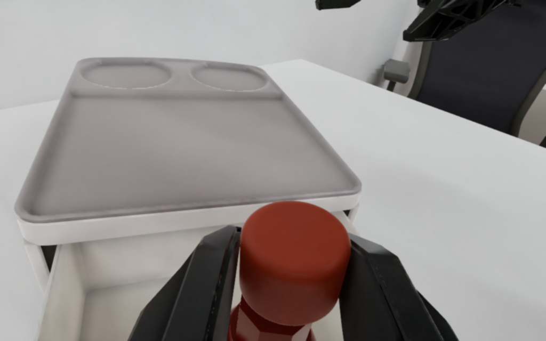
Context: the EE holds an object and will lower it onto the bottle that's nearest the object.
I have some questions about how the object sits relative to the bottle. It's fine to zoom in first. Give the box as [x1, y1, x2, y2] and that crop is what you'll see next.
[210, 161, 390, 341]
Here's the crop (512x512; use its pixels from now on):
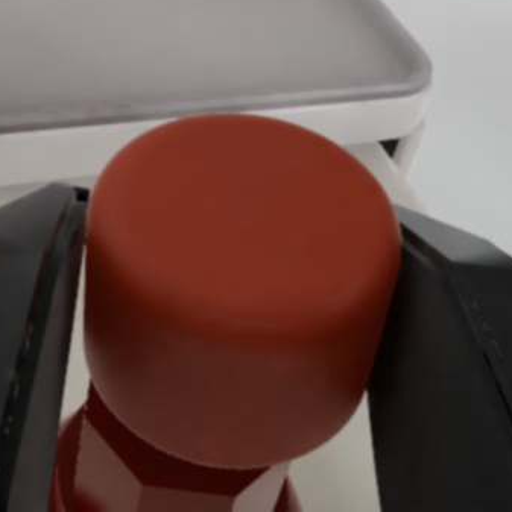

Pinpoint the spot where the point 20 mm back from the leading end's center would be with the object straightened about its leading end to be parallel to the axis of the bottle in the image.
(262, 203)

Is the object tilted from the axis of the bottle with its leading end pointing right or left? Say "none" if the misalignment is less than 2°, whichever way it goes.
Right

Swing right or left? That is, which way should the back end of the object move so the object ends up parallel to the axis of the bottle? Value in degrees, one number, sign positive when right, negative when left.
4

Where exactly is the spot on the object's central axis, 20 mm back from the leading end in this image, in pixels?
(246, 200)

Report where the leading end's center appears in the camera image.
(225, 338)

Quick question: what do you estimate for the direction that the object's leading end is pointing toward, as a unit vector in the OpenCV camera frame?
[-0.07, 0.84, 0.54]

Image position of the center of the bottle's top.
(193, 390)

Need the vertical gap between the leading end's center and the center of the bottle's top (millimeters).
10 mm

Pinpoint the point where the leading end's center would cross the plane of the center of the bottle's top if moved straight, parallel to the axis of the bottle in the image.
(210, 394)

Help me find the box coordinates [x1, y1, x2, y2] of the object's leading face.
[83, 235, 367, 471]

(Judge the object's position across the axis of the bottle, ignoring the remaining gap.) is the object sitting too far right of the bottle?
yes

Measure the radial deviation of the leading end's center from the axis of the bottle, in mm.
2 mm
